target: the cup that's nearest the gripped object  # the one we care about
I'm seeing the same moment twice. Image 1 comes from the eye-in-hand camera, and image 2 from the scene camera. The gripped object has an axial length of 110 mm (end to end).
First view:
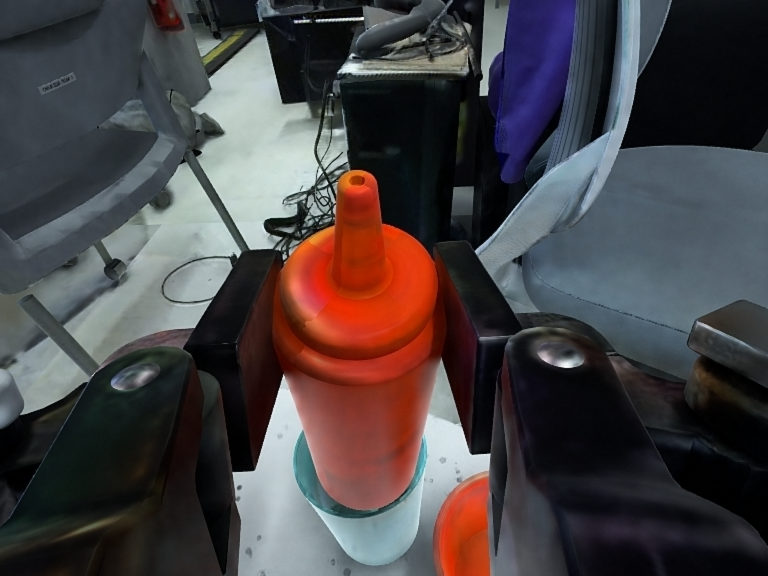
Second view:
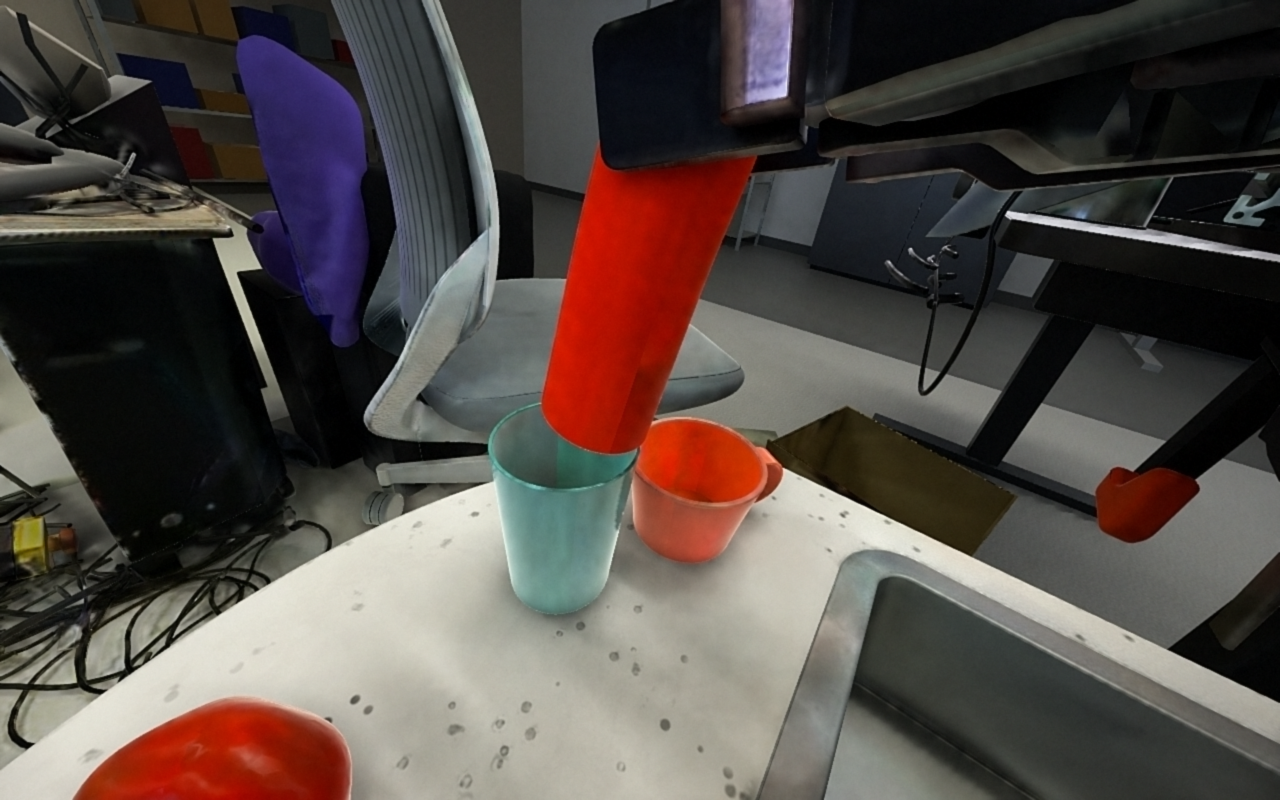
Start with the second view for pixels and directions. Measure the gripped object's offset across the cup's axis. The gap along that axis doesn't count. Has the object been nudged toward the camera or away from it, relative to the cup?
Toward it

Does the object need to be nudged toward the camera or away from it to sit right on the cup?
Away from it

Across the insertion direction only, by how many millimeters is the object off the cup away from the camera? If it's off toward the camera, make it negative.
-2 mm

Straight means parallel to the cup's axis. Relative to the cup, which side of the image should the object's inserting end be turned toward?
Right

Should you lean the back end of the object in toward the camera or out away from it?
away

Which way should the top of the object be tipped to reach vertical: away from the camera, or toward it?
away

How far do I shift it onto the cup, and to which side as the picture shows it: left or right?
8 mm to the left

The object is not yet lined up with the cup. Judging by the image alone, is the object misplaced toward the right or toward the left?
Toward the right
